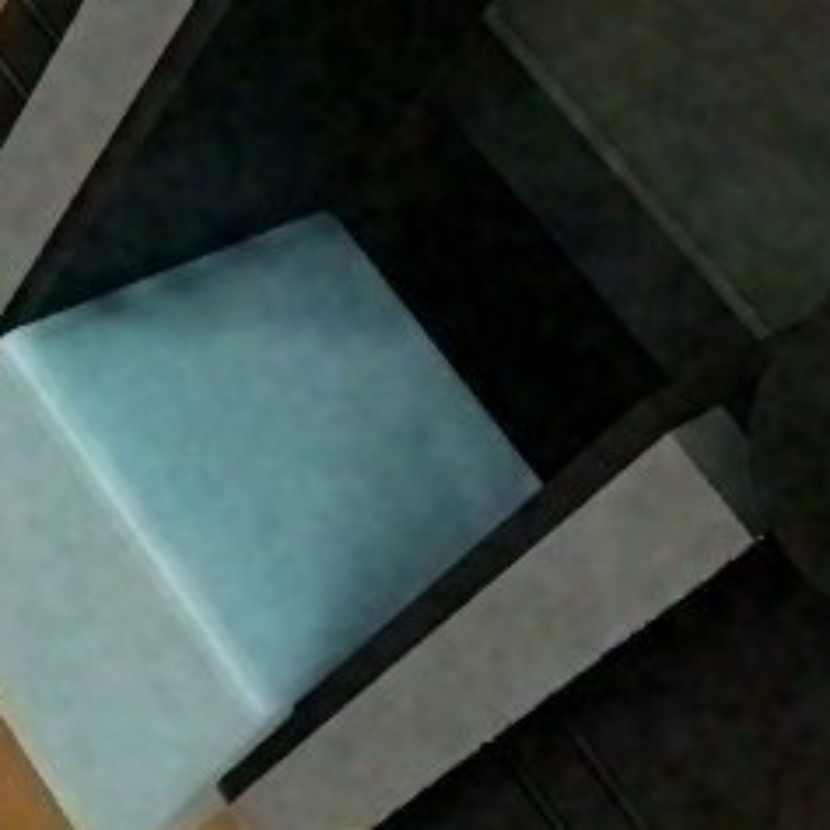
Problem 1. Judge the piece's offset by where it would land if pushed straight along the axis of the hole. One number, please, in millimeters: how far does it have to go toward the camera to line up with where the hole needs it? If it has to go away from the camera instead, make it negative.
+4.6 mm
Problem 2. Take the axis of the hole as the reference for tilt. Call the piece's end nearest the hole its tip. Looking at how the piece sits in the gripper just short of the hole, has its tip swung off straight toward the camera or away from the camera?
Its tip has swung 6.6° away from the camera.
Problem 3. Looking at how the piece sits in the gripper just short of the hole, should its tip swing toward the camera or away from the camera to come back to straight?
Its tip should swing 6.6° toward the camera.
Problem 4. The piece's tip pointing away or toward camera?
away
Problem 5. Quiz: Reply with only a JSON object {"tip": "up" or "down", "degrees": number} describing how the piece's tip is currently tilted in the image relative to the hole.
{"tip": "down", "degrees": 3.0}
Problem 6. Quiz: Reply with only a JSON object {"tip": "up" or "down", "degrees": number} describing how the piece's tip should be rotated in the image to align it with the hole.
{"tip": "up", "degrees": 3.0}
